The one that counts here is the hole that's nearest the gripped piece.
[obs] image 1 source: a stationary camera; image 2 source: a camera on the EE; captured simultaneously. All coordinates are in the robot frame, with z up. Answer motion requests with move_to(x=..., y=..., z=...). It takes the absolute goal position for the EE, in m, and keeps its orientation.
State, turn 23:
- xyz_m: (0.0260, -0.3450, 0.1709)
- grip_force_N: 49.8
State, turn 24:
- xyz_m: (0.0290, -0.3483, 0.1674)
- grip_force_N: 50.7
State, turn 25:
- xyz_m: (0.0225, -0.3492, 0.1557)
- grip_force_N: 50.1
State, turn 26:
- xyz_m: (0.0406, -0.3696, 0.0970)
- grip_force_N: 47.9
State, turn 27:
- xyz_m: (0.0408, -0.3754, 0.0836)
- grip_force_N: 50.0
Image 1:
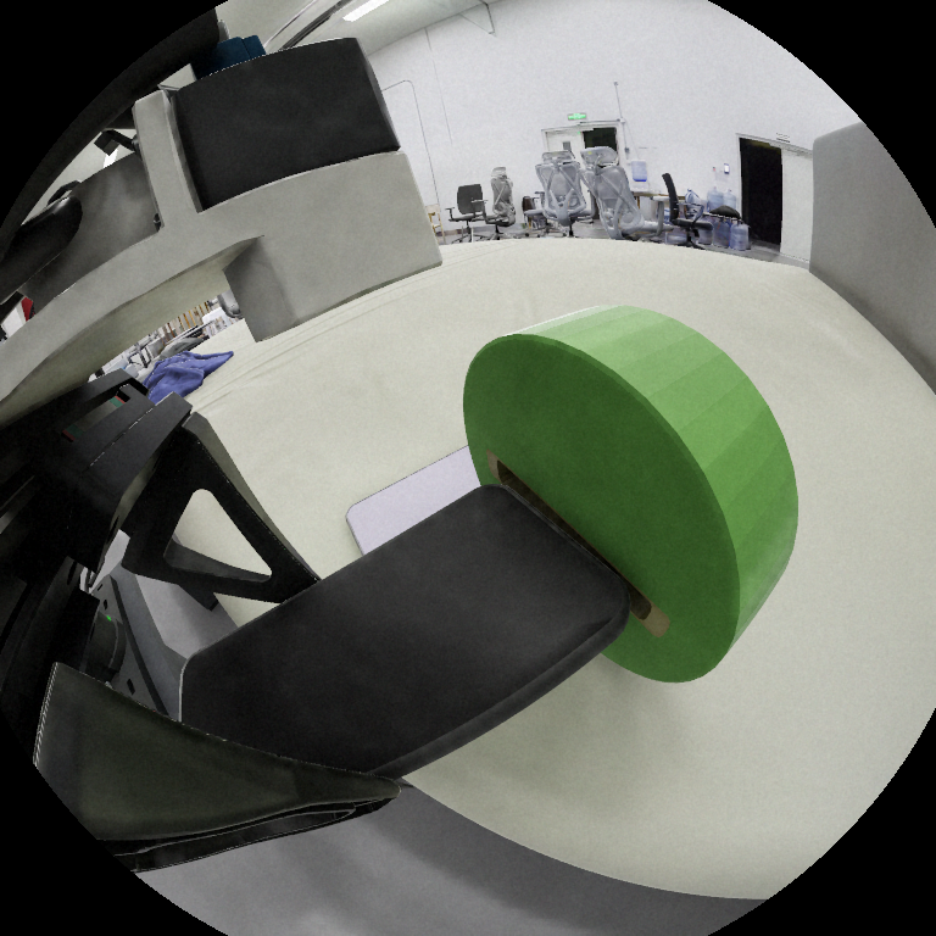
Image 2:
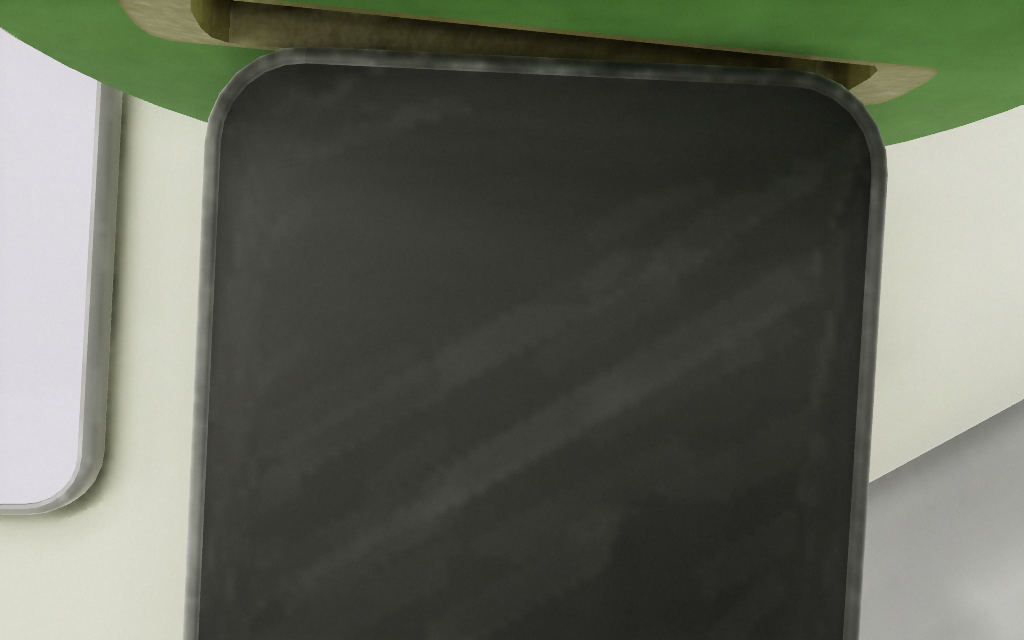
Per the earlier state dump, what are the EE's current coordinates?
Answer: (0.0408, -0.3754, 0.0836)
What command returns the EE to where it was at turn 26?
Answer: move_to(x=0.0406, y=-0.3696, z=0.0970)
